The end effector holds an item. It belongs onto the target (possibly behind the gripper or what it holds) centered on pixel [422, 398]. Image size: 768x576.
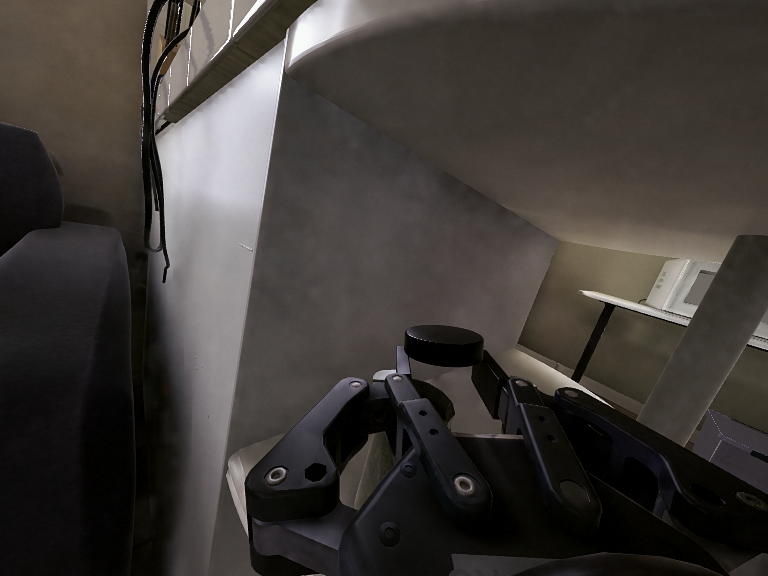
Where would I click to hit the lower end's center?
[442, 352]
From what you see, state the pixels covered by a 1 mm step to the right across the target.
1.8
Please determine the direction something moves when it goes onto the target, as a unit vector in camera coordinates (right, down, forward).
[-0.25, 0.94, 0.22]
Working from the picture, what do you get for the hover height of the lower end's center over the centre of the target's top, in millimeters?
27
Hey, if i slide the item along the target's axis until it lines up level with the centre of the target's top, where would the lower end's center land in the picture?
[429, 392]
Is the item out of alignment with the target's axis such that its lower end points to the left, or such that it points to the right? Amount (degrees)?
14° right
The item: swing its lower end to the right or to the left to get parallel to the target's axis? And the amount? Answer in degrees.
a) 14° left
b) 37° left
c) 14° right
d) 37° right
a
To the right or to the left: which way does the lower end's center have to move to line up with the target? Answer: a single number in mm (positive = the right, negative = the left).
-3
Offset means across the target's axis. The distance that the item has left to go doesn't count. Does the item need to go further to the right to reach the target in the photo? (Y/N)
N
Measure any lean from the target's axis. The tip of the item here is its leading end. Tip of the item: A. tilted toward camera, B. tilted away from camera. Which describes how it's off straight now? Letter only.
A
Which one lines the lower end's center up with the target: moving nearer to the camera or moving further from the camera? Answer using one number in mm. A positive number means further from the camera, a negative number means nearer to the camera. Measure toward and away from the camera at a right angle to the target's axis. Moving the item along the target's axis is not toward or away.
-10
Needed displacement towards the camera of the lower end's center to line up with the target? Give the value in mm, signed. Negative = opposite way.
10
